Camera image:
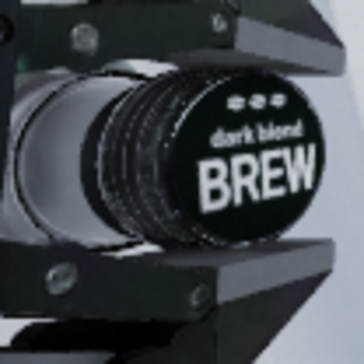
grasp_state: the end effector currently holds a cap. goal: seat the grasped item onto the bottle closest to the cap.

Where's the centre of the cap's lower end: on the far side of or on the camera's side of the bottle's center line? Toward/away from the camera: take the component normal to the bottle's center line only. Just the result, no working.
Far side

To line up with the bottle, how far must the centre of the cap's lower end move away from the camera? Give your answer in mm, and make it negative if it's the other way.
-2

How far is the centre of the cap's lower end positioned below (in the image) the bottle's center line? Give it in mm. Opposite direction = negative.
0

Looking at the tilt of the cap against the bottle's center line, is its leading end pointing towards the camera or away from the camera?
Away

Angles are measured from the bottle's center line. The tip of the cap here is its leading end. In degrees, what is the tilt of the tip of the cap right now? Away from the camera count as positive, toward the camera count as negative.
+3°

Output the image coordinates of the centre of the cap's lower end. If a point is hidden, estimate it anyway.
(193, 156)

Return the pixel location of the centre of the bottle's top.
(167, 159)

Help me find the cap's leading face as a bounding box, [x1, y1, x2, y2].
[93, 67, 271, 248]

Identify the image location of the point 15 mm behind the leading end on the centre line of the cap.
(247, 156)

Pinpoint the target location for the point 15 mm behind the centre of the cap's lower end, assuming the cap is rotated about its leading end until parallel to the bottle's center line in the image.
(250, 155)

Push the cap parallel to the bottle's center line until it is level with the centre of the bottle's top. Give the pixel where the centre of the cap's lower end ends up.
(177, 157)

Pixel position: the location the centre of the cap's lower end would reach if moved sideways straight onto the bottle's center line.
(183, 159)

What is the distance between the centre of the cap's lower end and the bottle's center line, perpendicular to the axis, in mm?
2 mm
